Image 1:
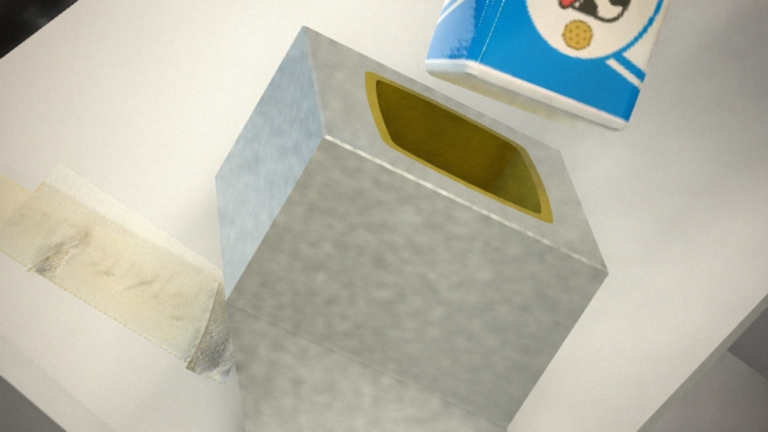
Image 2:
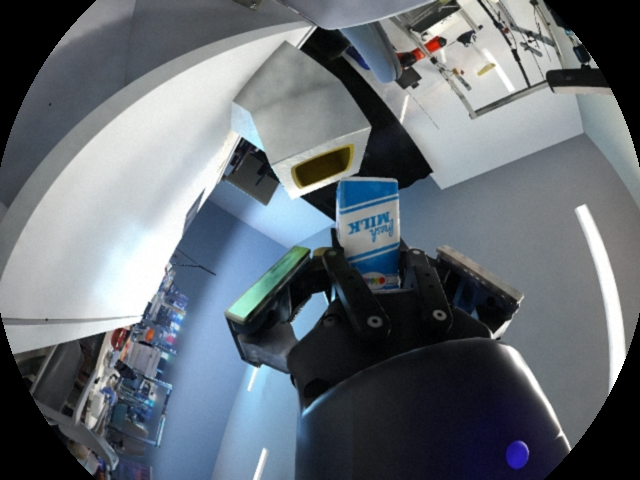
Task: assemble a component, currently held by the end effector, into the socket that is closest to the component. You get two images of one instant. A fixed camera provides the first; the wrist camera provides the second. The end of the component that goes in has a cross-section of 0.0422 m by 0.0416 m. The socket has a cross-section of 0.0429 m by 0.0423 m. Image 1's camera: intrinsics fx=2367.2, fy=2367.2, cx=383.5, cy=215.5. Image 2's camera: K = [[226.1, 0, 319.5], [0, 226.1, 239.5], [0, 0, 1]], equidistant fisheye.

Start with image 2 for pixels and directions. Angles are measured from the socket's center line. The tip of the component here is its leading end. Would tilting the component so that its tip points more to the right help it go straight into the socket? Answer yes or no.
no
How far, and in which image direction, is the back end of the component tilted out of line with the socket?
24° to the left
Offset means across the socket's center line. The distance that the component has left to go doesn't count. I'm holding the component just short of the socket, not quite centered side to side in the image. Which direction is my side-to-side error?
Rightward.
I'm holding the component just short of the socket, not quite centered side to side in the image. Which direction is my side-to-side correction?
Leftward.
